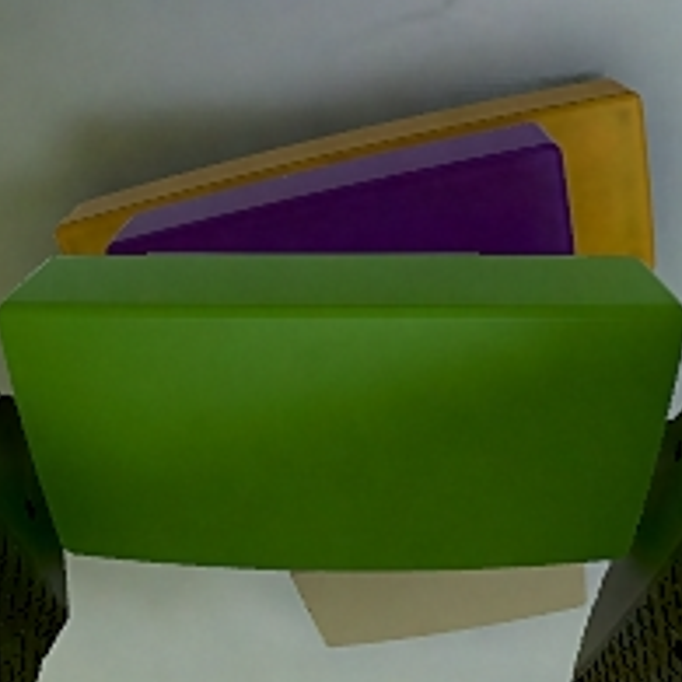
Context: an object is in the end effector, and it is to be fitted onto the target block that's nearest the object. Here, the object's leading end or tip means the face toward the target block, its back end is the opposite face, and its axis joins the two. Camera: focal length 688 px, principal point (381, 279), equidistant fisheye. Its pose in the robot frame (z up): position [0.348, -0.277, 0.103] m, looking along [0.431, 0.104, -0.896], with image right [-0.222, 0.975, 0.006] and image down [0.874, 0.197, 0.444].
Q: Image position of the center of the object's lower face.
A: (342, 385)

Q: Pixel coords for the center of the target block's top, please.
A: (348, 300)

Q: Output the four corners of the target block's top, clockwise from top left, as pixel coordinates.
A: (96, 246), (565, 140), (588, 349), (176, 427)

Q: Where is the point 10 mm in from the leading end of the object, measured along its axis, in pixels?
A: (338, 443)

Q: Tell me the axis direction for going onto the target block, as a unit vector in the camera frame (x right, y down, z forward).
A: [-0.01, -0.44, 0.90]

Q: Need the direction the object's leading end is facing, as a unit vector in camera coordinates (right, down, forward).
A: [-0.01, -0.39, 0.92]

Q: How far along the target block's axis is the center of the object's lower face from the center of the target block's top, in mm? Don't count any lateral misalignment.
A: 19.5 mm

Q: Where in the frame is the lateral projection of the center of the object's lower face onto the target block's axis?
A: (341, 389)

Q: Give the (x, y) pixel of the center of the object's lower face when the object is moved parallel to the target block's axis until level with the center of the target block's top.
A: (348, 297)

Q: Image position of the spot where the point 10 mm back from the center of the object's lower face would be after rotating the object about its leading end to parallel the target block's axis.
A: (337, 448)

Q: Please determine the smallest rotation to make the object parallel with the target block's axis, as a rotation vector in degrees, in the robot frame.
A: [0, 3, 0]

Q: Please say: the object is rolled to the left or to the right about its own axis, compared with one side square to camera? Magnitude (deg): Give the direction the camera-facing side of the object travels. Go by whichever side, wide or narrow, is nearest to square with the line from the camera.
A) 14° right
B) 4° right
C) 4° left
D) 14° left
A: C

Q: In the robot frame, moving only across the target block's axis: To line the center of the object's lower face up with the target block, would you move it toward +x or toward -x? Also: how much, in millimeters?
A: 0.5 mm +x

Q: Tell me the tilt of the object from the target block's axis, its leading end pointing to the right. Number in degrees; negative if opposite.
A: 0

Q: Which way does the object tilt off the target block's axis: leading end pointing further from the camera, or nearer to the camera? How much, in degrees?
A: 3° further

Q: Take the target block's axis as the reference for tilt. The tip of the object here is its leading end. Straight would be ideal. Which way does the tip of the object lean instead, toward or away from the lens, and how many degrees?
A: Away from the lens, 3°

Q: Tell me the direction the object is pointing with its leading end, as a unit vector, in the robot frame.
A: [0.06, 0.01, -1.00]

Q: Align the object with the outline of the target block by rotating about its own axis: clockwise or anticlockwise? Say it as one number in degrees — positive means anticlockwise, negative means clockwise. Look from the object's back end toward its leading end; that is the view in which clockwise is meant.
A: 13
